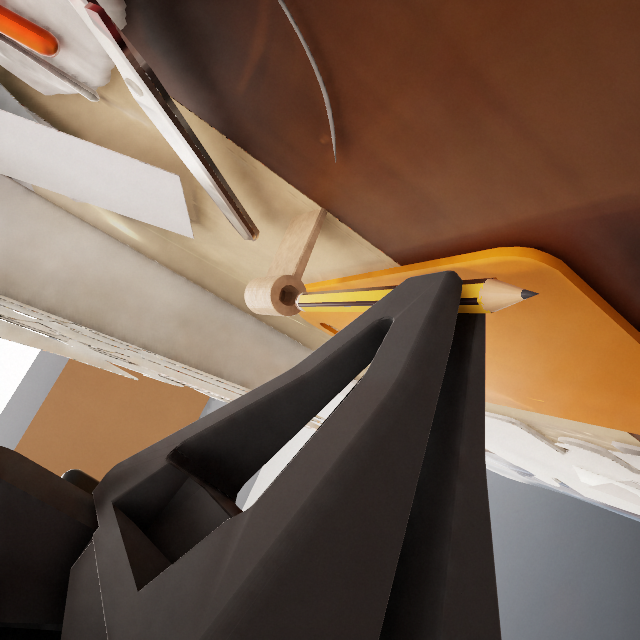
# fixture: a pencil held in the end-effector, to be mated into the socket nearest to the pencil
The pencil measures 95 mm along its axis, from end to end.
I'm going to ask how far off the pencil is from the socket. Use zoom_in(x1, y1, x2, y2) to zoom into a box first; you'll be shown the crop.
zoom_in(250, 250, 360, 360)
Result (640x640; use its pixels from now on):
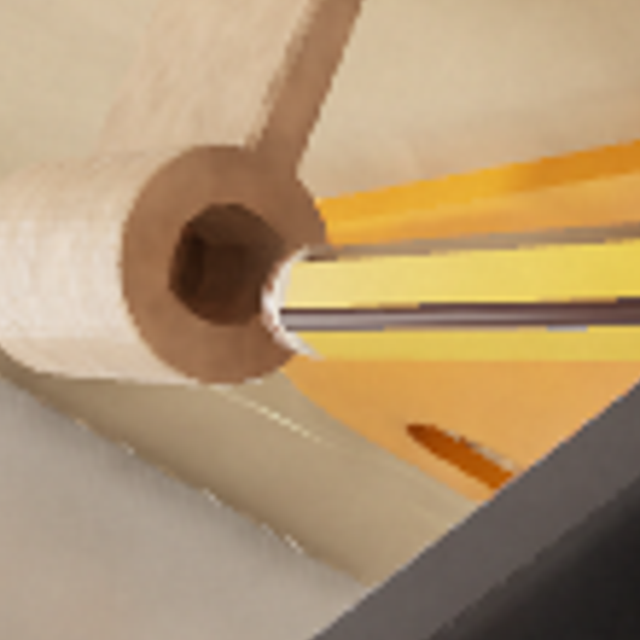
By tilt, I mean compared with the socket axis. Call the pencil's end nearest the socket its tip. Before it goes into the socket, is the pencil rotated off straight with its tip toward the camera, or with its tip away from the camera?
It's rotated with its tip away from the camera.
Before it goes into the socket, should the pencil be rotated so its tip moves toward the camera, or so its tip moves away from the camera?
It should be rotated so its tip moves toward the camera.
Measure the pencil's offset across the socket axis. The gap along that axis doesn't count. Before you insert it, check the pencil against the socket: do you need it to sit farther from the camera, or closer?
Closer
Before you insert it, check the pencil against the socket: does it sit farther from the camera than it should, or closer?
Farther
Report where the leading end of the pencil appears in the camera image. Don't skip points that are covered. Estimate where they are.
(303, 302)
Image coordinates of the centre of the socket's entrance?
(227, 265)
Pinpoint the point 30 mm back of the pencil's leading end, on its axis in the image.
(551, 293)
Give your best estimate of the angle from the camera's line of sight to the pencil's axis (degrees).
25°
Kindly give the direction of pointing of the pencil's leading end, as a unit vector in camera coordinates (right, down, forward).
[-0.46, -0.02, 0.89]
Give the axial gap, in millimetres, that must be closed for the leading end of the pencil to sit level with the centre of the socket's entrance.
9 mm
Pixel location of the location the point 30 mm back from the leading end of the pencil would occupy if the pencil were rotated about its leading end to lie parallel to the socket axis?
(589, 307)
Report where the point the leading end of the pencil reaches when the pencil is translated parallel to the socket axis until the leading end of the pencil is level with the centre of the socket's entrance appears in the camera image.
(237, 301)
